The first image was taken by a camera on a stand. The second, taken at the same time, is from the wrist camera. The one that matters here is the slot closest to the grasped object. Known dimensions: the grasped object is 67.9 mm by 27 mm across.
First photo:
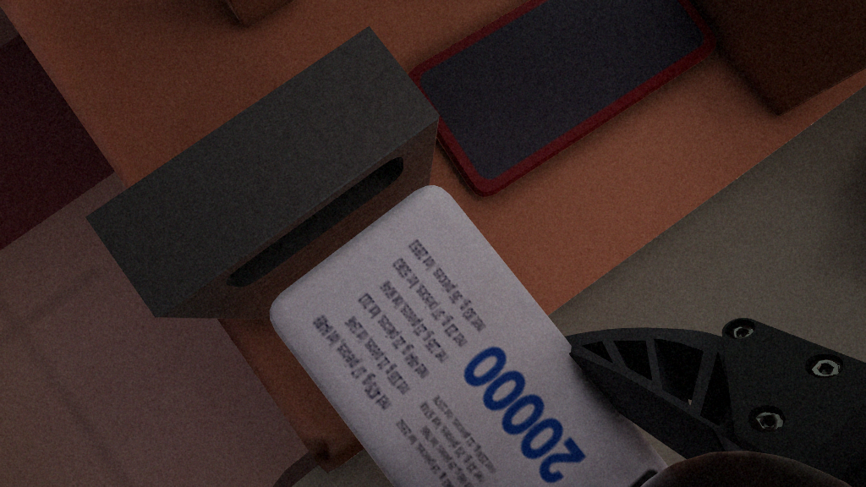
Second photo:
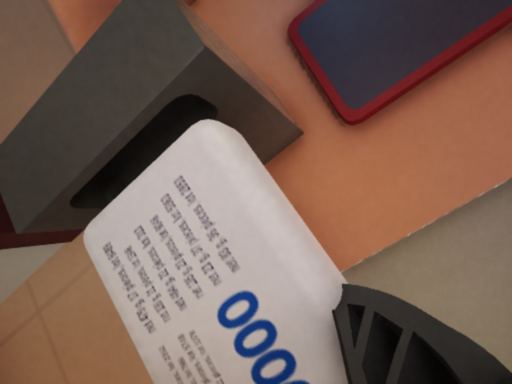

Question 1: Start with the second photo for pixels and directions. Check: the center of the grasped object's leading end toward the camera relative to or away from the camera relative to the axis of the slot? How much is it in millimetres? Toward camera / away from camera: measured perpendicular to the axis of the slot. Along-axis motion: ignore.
toward, 7.9 mm

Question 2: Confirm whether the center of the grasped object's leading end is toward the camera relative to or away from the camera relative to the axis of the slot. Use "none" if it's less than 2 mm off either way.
toward

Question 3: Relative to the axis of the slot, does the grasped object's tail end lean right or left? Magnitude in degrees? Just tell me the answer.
right, 2 deg

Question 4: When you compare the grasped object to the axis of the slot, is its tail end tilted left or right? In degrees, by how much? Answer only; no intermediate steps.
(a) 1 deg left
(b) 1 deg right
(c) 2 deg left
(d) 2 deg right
d

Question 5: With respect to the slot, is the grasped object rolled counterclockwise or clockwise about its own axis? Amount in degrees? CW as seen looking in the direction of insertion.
0 deg

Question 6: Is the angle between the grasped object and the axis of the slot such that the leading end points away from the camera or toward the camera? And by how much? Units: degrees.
toward, 1 deg
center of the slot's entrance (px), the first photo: (320, 223)
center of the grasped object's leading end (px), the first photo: (350, 243)
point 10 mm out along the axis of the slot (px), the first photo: (337, 247)
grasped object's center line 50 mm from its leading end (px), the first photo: (448, 367)
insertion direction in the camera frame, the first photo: [-0.61, -0.79, 0.09]
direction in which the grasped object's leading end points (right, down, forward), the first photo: [-0.62, -0.78, 0.06]
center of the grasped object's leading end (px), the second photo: (154, 176)
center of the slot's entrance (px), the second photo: (144, 158)
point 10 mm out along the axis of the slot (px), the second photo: (156, 179)
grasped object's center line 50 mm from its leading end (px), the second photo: (227, 297)
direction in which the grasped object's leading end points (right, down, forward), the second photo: [-0.55, -0.80, 0.24]
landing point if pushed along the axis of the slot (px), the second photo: (139, 149)
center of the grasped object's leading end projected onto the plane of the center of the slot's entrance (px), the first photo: (327, 212)
